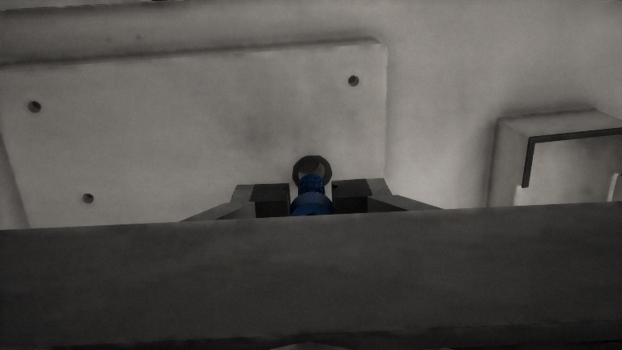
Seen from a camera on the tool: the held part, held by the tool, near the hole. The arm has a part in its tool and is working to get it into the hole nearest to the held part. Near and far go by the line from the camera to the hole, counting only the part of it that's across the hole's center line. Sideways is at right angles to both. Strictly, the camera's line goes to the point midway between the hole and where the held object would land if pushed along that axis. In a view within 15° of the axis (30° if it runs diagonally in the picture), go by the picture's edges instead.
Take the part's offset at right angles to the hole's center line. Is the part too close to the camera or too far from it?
Too far
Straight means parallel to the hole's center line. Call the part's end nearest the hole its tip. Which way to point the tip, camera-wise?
Toward the camera.
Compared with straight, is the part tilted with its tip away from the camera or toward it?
It's tilted with its tip away from the camera.
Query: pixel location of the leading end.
[311, 185]
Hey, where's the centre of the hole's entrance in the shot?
[312, 173]
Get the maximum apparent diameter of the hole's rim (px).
28
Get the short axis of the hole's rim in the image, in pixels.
25
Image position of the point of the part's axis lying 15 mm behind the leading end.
[311, 204]
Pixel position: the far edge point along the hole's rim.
[317, 184]
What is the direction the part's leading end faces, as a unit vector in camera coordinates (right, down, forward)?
[0.00, -0.34, 0.94]
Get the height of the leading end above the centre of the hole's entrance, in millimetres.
4
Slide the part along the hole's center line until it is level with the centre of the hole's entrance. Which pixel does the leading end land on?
[309, 180]
